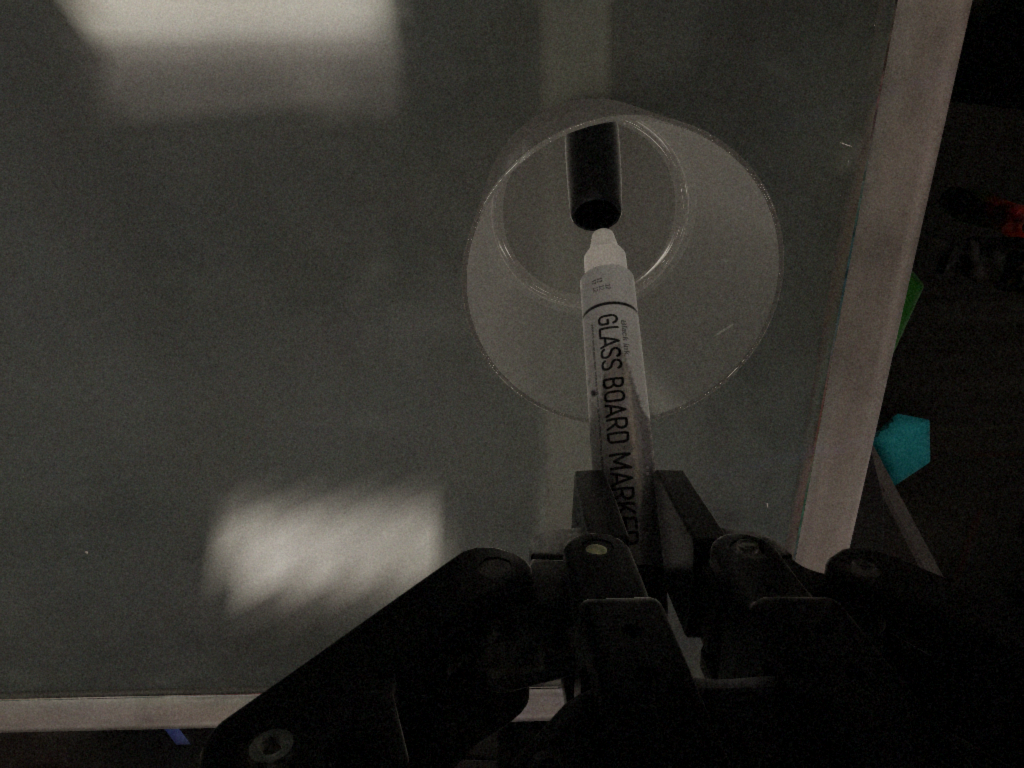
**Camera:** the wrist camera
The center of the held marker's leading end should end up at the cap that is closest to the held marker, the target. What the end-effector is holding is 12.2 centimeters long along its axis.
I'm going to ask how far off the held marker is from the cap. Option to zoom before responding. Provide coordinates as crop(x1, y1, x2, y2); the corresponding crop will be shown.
crop(530, 160, 660, 290)
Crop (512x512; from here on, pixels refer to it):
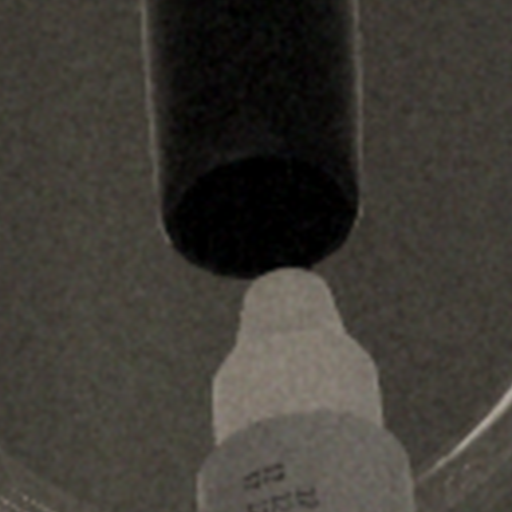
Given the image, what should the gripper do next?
It's lined up and straight, so push it straight in.
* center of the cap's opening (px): (260, 215)
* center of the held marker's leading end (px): (281, 234)
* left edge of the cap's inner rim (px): (175, 223)
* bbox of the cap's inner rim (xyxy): [175, 155, 346, 271]
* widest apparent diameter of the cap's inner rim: 170 px
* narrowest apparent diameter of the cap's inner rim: 115 px
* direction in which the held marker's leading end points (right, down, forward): [0.00, -0.87, 0.50]
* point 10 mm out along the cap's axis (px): (266, 314)
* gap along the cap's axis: 3 mm
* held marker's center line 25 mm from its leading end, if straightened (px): (297, 493)
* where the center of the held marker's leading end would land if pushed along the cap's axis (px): (279, 208)
